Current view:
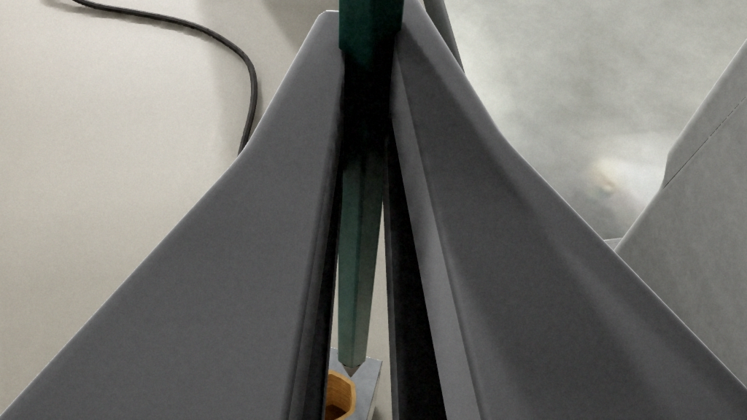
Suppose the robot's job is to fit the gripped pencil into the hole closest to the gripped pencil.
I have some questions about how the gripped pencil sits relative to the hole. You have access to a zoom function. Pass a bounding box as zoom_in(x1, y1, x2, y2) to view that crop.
zoom_in(290, 290, 420, 420)
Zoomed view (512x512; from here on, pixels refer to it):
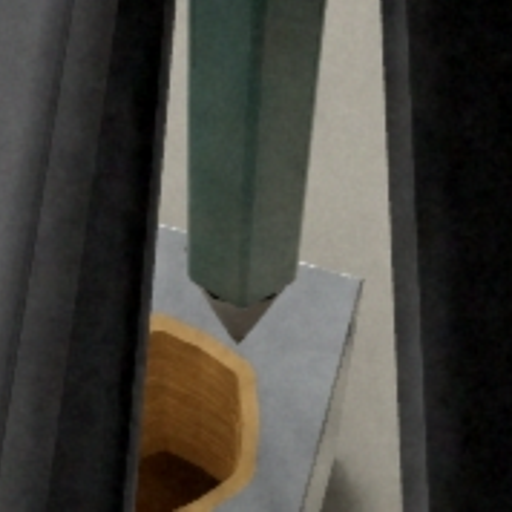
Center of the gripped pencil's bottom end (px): x=237, y=341
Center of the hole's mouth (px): x=155, y=422
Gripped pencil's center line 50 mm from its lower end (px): x=254, y=40
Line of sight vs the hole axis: 15°
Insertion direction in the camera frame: [-0.04, 0.50, 0.86]
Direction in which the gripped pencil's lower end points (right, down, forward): [-0.04, 0.51, 0.86]
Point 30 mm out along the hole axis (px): x=149, y=281
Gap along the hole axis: 4 mm
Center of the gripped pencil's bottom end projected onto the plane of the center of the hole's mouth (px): x=236, y=360
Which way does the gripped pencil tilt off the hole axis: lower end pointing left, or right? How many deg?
0°
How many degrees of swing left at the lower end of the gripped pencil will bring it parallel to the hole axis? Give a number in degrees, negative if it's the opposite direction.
0
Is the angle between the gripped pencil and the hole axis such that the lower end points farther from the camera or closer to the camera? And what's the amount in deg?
Closer, 1°
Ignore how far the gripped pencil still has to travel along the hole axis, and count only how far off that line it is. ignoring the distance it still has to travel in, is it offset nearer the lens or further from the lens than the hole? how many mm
further from the lens, 4 mm
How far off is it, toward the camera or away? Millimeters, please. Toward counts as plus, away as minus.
-4 mm
